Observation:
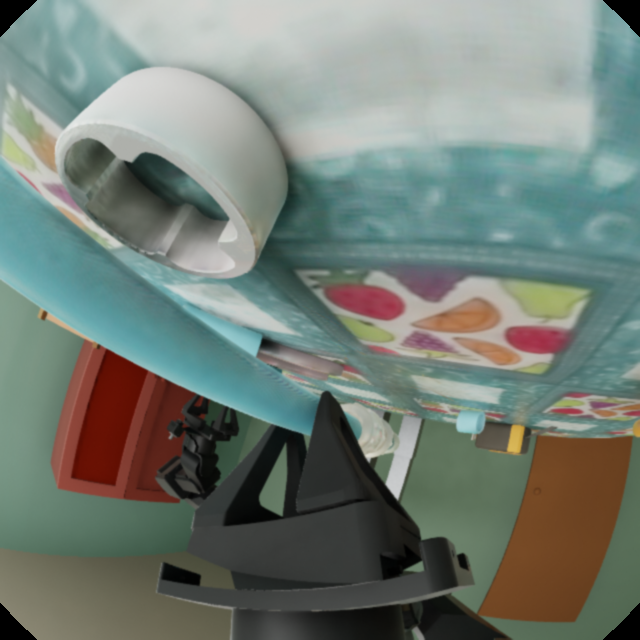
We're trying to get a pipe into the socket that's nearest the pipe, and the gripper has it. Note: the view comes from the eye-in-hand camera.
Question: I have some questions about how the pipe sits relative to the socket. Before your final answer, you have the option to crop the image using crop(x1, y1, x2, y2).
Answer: crop(280, 360, 400, 480)
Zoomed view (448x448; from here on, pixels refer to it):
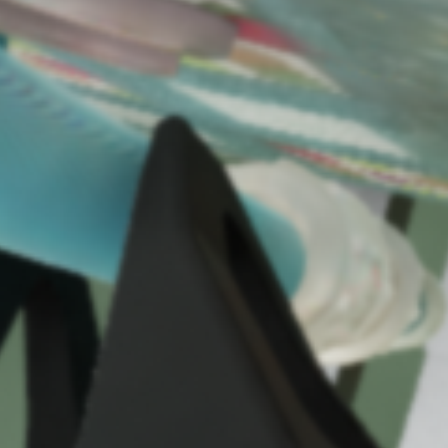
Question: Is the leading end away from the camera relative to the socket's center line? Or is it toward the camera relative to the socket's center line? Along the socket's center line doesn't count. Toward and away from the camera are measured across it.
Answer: toward
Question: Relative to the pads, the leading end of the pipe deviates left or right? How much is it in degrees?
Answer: 0 deg
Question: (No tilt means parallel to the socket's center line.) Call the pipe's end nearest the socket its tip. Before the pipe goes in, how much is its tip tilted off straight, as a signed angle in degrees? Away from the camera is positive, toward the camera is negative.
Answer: -6°
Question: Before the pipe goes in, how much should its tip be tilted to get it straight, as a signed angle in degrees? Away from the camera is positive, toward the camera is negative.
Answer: +6°
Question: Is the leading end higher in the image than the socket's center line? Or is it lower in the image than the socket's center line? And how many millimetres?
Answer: 2.3 mm lower
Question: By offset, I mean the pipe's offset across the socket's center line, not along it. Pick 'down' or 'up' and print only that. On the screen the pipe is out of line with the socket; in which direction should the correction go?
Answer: up
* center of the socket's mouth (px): (250, 250)
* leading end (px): (252, 264)
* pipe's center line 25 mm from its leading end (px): (194, 239)
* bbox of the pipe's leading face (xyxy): [199, 208, 308, 321]
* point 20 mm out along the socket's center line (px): (218, 235)
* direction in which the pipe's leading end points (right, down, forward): [0.45, 0.48, 0.75]
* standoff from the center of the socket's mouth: 8.3 mm
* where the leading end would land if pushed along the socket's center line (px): (265, 269)
